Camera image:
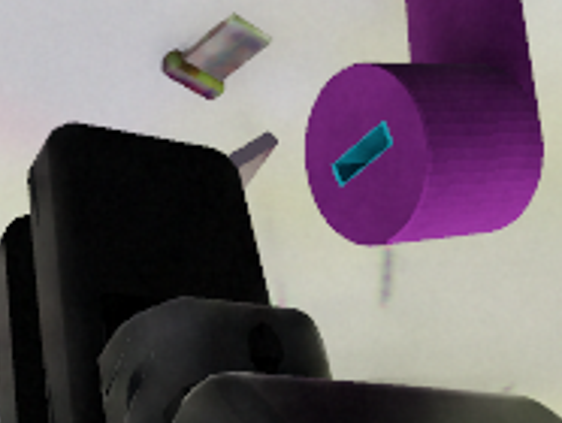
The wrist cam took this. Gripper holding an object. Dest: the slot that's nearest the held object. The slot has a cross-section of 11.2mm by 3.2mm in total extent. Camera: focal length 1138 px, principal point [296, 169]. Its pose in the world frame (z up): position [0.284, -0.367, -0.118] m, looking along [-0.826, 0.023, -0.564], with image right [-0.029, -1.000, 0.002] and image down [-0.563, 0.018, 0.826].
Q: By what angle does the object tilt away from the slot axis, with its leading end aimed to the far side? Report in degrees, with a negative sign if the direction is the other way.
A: +15
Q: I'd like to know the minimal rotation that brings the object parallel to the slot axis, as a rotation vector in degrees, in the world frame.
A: [-20, 12, 3]
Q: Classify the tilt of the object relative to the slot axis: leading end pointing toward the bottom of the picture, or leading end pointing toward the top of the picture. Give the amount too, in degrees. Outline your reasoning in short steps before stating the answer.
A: Leading end at [256, 161]
10 mm back along its center line: [207, 192]
If it were straight, that would be at [188, 165]
The difference has a component of 27.9 px toward the bottom of the picture
At about 8.47 px/mm, that's 27.9 / 8.47 = 3.3 mm
Its back end leans asin(3.3 / 10) = 19° that way, so its leading end points toward the top of the picture
=> Up, 19°
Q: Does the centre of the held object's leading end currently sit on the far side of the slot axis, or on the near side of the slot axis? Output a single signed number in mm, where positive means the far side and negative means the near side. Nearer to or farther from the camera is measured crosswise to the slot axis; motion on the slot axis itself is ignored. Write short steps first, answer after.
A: Leading end at [256, 161], slot at [361, 154]
Gap along the axis ≈ 19.4 mm
Pushed straight in, it lands at [371, 155]
Its miss has a component of 9.7 px to the near side
Scale that way ≈ 4.98 px/mm
Offset = 9.7 / 4.98 = 1.9 mm
=> -1.9
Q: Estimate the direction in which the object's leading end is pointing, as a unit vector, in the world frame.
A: [-0.43, -0.53, -0.73]
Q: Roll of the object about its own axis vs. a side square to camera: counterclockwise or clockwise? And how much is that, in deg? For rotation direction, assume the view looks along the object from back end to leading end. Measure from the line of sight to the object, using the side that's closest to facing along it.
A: Counterclockwise, 17°
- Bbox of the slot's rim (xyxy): [334, 124, 390, 184]
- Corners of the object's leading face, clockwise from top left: [268, 130], [280, 141], [244, 191], [233, 180]
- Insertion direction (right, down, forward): [0.78, -0.05, 0.63]
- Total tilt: 24°
